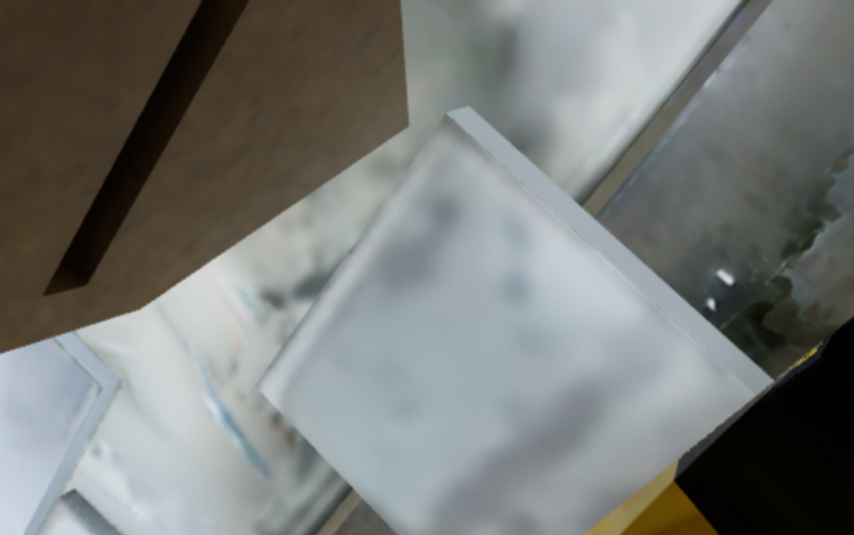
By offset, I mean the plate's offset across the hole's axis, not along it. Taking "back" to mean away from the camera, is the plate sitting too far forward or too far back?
too far back

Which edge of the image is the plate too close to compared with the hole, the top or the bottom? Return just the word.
top
